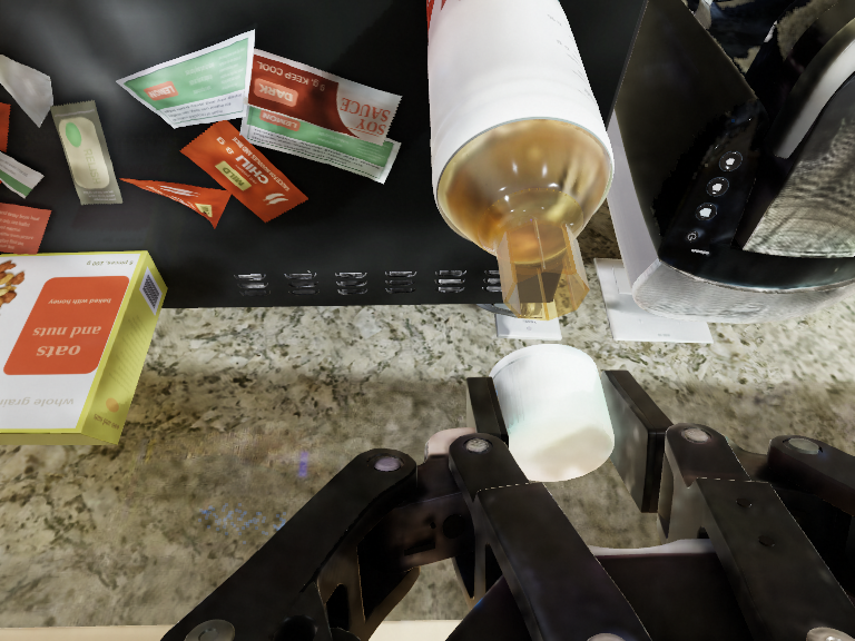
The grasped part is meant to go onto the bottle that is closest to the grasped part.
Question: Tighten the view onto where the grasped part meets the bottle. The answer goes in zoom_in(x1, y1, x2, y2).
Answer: zoom_in(390, 220, 670, 500)
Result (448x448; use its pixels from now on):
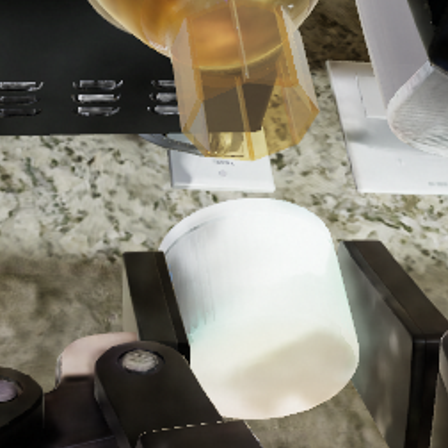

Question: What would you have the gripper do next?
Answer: Swing the grasped part's tail end 11° away from the camera, pivoting on its leading end. Shift the grasped part 0.006 m right and 0.002 m toward the camera. Then guide it straight on.

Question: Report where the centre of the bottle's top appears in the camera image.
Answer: (249, 122)

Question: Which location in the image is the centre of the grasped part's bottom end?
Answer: (243, 256)

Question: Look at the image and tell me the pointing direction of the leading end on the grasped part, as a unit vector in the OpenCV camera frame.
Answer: [0.03, -0.69, 0.73]

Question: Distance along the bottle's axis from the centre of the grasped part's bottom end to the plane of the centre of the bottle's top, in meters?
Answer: 0.028 m

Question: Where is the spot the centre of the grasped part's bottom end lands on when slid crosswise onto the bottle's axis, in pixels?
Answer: (274, 246)
